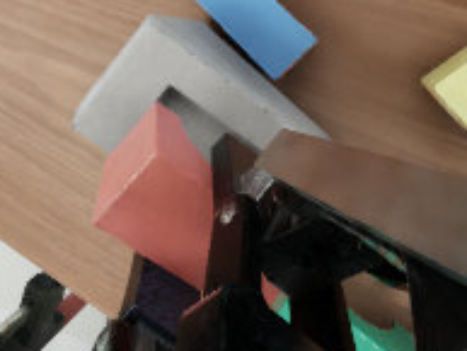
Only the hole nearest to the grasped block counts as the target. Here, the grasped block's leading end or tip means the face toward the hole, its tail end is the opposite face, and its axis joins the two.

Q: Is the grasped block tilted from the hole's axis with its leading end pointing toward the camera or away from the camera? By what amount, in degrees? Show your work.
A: If it were straight, the grasped block would be seen about 33° from end-on
It's seen about 37° from end-on
Its tail end leans 37 - 33 = 4° away from the camera, so its leading end points toward the camera
=> toward, 4°
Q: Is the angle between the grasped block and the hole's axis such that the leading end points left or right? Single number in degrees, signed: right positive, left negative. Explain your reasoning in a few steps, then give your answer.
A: Leading end at [197, 176]
20 mm back along its center line: [203, 219]
If it were straight, that would be at [206, 214]
The difference has a component of 4.2 px left
At about 3.29 px/mm, that's 4.2 / 3.29 = 1.3 mm
Its tail end leans asin(1.3 / 20) = 4° that way, so its leading end points right
=> 4
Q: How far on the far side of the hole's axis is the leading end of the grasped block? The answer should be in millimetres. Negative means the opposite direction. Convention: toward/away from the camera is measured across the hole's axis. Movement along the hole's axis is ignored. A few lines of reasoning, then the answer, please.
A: Leading end at [197, 176], hole at [204, 153]
Gap along the axis ≈ 22.6 mm
Pushed straight in, it lands at [190, 145]
Its miss has a component of 12.1 px toward the camera
Scale that way ≈ 2.24 px/mm
Offset = 12.1 / 2.24 = 5.4 mm
=> -5.4
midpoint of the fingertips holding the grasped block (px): [205, 196]
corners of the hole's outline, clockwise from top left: [169, 84], [282, 165], [237, 218], [123, 141]
